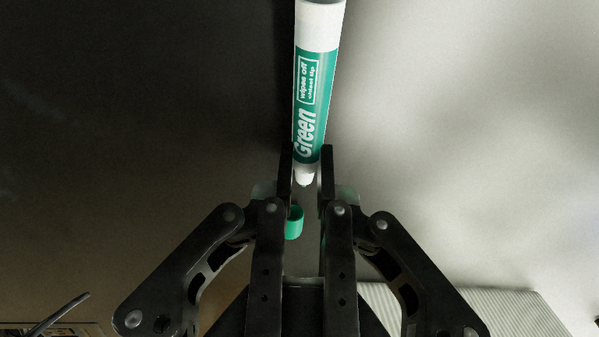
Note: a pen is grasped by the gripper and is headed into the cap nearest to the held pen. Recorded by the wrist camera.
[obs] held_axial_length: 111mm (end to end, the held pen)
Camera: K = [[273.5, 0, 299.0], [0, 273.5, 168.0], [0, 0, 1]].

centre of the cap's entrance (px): (292, 212)
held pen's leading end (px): (303, 185)
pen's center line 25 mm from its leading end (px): (305, 159)
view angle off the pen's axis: 39°
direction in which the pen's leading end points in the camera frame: [-0.05, 0.67, 0.74]
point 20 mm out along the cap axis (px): (294, 194)
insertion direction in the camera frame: [-0.06, 0.71, 0.70]
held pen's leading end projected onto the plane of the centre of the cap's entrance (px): (300, 209)

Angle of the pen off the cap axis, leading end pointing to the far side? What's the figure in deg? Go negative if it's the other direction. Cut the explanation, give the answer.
4

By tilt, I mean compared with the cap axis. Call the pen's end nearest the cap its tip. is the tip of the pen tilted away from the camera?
yes
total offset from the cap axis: 6.5 mm
